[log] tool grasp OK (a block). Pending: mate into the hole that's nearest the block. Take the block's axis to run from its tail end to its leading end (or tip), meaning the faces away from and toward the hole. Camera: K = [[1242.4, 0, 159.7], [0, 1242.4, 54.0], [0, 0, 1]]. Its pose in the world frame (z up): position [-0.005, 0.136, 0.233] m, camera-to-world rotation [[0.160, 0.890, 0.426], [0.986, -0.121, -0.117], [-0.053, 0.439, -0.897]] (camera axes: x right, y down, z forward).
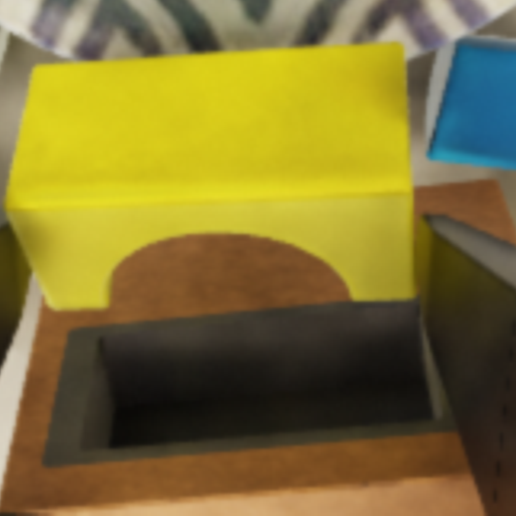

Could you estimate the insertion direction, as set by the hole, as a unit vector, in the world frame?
[1.00, 0.00, 0.00]
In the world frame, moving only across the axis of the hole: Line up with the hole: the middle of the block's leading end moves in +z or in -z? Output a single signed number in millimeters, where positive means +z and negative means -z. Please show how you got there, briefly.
Move right ≈ 0.2 mm, along [0.00, 1.00, -0.09]
Move away from the camera ≈ -0.7 mm, along [0.00, -0.09, -1.00]
z: 0.2 × -0.09 + -0.7 × -1.0 = 0.7 mm
=> 0.7
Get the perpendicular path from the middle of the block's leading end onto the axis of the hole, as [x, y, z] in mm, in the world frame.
[0.0, 0.3, 0.6]
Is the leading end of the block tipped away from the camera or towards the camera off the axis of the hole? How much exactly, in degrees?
21 degrees away
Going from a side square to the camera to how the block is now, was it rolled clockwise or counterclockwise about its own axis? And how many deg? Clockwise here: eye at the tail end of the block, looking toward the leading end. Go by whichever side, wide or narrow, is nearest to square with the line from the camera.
13 degrees clockwise
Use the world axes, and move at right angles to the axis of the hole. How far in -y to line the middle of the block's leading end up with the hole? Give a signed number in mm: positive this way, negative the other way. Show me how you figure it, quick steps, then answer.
Move right ≈ 0.2 mm, along [0.00, 1.00, -0.09]
Move away from the camera ≈ -0.7 mm, along [0.00, -0.09, -1.00]
y: 0.2 × 1.0 + -0.7 × -0.09 = 0.3 mm
=> -0.3
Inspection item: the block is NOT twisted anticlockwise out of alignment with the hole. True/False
True
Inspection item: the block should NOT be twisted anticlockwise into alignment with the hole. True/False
False
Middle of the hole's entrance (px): (257, 374)
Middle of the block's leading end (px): (232, 232)
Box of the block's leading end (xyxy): [49, 155, 419, 312]
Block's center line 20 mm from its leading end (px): (216, 161)
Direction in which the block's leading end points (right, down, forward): [0.18, 0.67, 0.72]
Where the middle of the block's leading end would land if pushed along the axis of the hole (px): (255, 372)
